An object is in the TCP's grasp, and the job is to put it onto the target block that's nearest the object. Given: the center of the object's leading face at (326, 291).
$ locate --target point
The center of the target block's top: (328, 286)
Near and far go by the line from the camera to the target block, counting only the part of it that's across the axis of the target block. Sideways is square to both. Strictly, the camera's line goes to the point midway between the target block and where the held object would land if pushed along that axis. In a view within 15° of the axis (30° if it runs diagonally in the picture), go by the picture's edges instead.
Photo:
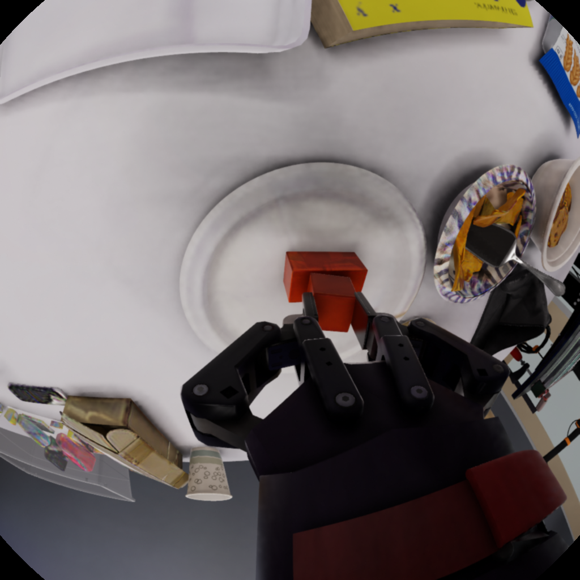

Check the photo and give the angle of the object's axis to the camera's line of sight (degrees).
32
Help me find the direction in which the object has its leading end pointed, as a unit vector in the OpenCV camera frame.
[-0.01, -0.51, 0.86]
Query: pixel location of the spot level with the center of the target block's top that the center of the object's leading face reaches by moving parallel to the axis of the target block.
(324, 287)
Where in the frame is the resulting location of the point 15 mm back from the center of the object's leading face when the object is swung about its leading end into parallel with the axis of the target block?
(332, 305)
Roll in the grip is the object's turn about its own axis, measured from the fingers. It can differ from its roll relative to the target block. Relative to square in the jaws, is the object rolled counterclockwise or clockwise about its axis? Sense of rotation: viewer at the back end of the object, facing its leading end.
Clockwise
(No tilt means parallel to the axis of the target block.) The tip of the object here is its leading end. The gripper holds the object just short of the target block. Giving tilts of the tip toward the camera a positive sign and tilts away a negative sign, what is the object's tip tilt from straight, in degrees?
-11°
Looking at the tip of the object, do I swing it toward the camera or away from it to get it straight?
Toward
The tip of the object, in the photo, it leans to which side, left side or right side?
right
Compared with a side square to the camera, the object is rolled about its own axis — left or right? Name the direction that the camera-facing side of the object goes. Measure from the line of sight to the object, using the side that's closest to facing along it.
Right
